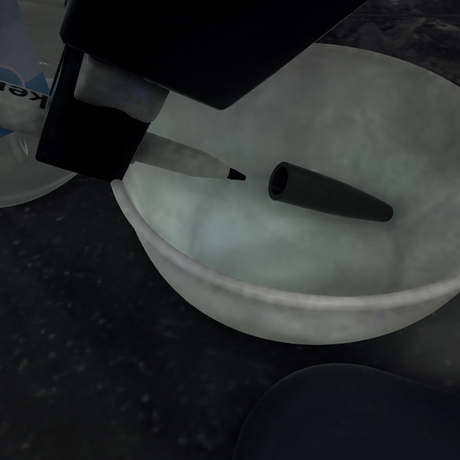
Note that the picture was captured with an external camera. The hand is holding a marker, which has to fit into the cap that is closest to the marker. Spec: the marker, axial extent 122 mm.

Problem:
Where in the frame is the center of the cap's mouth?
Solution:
[279, 181]
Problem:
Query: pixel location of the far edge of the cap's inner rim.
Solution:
[272, 179]
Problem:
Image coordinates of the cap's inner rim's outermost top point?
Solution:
[283, 166]
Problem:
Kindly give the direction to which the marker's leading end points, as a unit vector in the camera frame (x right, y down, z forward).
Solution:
[0.88, 0.21, 0.43]
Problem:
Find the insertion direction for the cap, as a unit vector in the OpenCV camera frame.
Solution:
[0.87, 0.20, 0.44]
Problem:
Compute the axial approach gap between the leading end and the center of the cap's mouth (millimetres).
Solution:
12.0 mm
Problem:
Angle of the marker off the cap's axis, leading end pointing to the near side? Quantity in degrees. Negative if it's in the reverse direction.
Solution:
1
